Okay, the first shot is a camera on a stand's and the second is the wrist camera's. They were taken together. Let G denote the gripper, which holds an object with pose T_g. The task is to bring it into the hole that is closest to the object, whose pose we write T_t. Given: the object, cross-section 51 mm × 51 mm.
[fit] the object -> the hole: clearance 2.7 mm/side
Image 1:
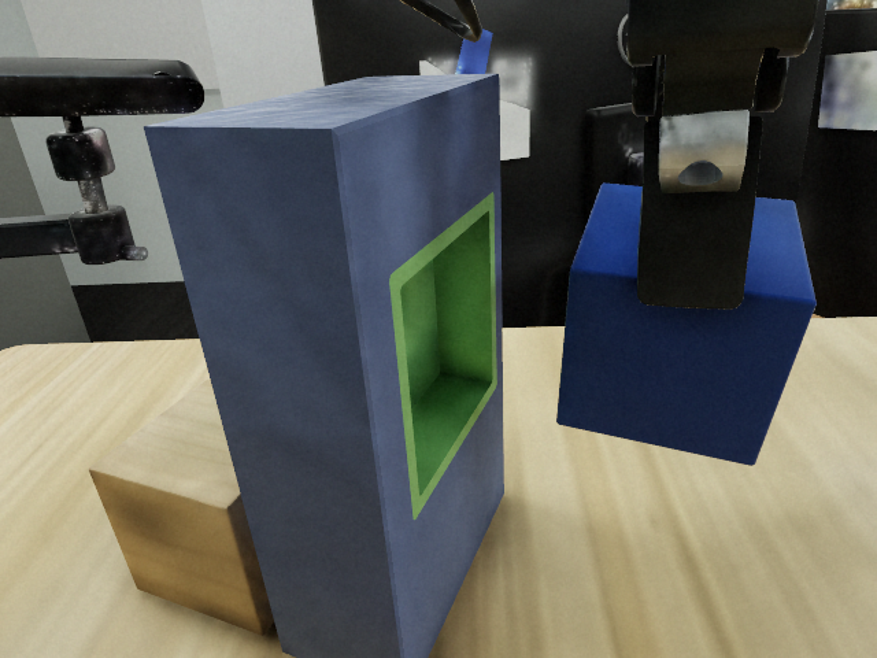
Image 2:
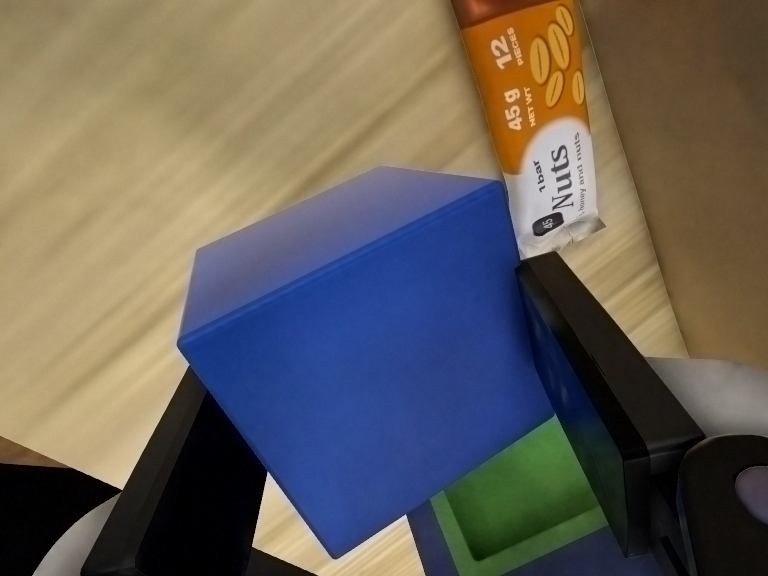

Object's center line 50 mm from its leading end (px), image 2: (316, 226)
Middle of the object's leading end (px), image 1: (578, 300)
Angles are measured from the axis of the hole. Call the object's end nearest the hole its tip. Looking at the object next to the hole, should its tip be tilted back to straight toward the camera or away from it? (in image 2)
Its tip should be tilted back away from the camera.
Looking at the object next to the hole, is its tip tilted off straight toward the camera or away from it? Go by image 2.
Its tip is tilted off toward the camera.
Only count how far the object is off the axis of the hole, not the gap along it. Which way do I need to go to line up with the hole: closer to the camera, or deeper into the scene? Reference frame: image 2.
Deeper into the scene.
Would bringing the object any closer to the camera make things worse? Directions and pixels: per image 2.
Yes
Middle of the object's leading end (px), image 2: (400, 409)
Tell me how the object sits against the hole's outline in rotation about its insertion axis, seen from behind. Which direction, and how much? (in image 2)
Counterclockwise, 9 degrees
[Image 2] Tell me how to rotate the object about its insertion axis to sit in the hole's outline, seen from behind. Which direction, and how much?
Clockwise, 9 degrees
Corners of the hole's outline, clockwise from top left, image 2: (402, 395), (549, 333), (694, 461), (474, 563)
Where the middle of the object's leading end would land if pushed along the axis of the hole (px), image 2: (424, 471)
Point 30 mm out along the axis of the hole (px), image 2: (506, 343)
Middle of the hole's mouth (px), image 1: (456, 344)
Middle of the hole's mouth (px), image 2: (520, 422)
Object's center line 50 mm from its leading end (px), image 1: (771, 330)
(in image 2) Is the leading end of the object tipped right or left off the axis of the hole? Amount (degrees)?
Right, 4°
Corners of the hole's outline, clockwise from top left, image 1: (399, 287), (489, 209), (492, 381), (419, 498)
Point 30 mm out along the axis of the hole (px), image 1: (570, 362)
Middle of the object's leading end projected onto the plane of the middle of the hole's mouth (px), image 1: (493, 291)
